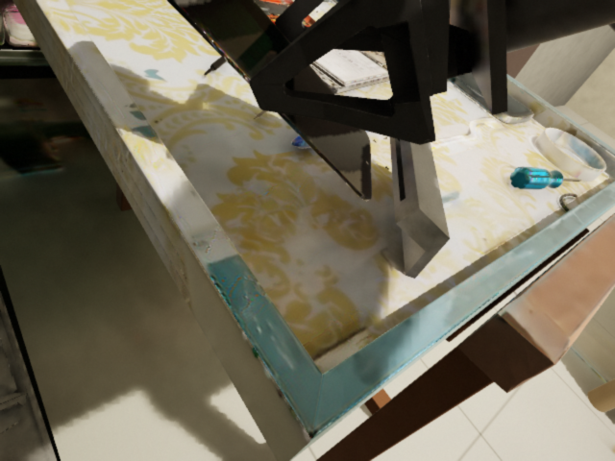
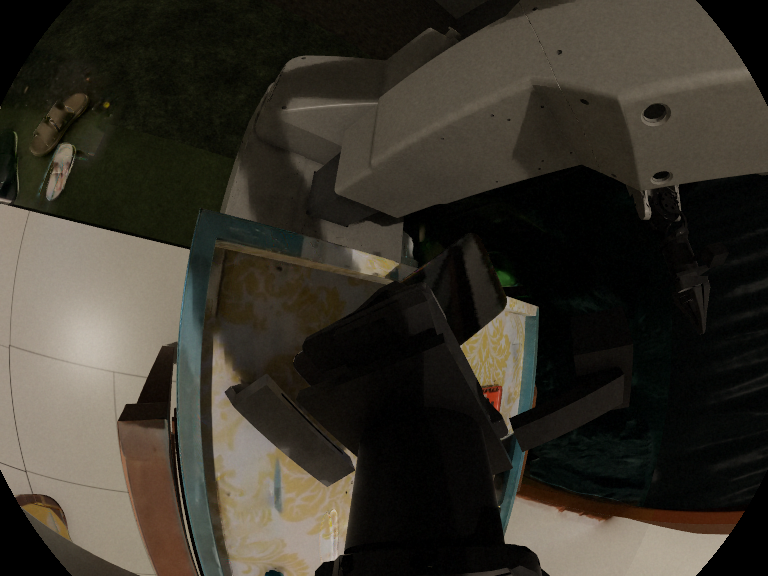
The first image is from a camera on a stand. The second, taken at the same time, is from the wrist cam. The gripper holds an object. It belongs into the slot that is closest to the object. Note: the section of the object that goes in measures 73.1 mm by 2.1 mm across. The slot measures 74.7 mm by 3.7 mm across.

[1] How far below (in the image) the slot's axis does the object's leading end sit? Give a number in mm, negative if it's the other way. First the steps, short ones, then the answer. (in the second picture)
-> Leading end at (319, 395), slot at (314, 427)
Gap along the axis ≈ 16.8 mm
Pushed straight in, it lands at (301, 407)
Its miss has a component of 23.3 px toward the top of the picture
Scale that way ≈ 1.36 px/mm
Offset = 23.3 / 1.36 = 17.1 mm
Final answer: -17.1

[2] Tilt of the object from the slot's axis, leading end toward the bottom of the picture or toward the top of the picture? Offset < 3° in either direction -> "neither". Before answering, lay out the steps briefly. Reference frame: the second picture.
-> Leading end at (319, 395)
50 mm back along its center line: (374, 357)
If it were straight, that would be at (374, 357)
The difference has a component of 0.8 px toward the bottom of the picture
At about 1.38 px/mm, that's 0.8 / 1.38 = 0.6 mm
Its rear end leans asin(0.6 / 50) = 1° that way, so its leading end points toward the top of the picture
Final answer: neither

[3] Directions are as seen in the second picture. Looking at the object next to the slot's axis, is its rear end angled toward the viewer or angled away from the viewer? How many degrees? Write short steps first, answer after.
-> If it were straight, the object would be seen about 78° from end-on
It's seen about 74° from end-on
Its rear end leans 78 - 74 = 4° toward the viewer, so its leading end points away from the viewer
Final answer: Toward, 4°

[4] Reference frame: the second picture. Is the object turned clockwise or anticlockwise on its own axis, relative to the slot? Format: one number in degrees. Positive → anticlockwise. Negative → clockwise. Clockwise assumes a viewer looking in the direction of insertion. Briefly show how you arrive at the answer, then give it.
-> Across its leading end, its midline runs from (292, 366) to (343, 420)
Matched to the slot, that would run from (292, 366) to (343, 420)
So it's rolled about 0°
Final answer: 0
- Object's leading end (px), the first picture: (370, 168)
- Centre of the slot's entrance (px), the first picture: (399, 164)
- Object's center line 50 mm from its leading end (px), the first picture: (317, 110)
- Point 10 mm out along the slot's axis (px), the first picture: (389, 153)
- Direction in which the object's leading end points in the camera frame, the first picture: [0.66, 0.58, 0.47]
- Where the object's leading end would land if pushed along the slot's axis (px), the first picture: (387, 185)

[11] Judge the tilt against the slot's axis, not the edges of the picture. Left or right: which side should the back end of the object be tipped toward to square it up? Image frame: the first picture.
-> Left

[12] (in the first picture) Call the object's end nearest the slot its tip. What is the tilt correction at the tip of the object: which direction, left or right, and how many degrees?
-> Right, 3°

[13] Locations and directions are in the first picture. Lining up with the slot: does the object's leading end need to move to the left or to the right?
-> Right
